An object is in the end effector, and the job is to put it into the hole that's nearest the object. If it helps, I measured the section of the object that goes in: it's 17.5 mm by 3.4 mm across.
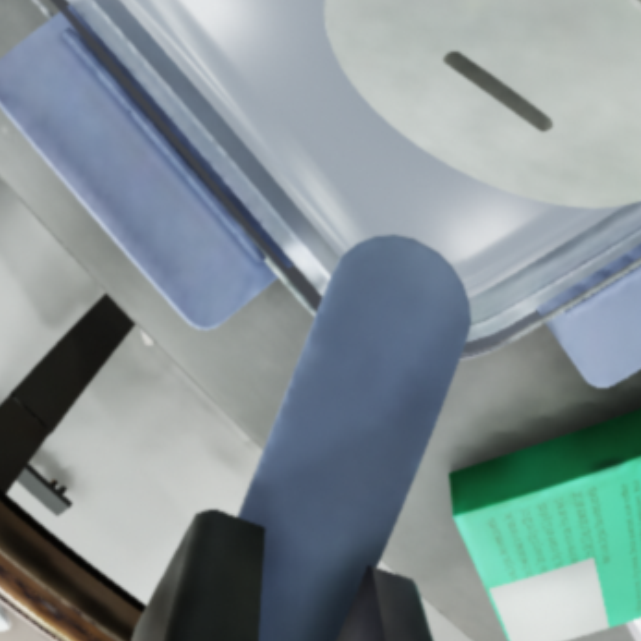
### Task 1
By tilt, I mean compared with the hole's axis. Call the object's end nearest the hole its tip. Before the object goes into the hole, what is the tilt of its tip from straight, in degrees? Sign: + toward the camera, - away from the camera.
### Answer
-8.7°

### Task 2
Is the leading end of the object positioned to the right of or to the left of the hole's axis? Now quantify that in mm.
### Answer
0.0 mm

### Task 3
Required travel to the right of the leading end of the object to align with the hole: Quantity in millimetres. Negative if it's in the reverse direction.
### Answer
0.0

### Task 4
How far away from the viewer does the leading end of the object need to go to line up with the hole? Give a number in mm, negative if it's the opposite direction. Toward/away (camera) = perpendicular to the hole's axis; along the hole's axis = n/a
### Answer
2.1

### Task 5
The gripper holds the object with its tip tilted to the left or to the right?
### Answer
The tip is tilted to the left.

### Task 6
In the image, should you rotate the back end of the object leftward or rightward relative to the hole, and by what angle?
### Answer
Leftward, 6.1°

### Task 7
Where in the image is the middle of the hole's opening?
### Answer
(500, 91)

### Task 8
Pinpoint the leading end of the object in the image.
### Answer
(422, 246)

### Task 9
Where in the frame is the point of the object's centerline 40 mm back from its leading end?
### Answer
(295, 573)

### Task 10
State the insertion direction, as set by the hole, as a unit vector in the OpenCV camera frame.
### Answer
[0.47, -0.88, 0.08]

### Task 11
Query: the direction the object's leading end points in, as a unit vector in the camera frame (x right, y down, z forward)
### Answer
[0.37, -0.90, 0.23]

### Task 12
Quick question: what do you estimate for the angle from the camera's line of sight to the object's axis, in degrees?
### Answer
61.7°

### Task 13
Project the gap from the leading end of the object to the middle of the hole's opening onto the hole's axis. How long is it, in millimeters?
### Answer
27.5 mm

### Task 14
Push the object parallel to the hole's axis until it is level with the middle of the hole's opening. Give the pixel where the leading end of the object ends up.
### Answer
(504, 83)

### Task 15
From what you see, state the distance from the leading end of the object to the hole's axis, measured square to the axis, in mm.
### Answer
2.1 mm
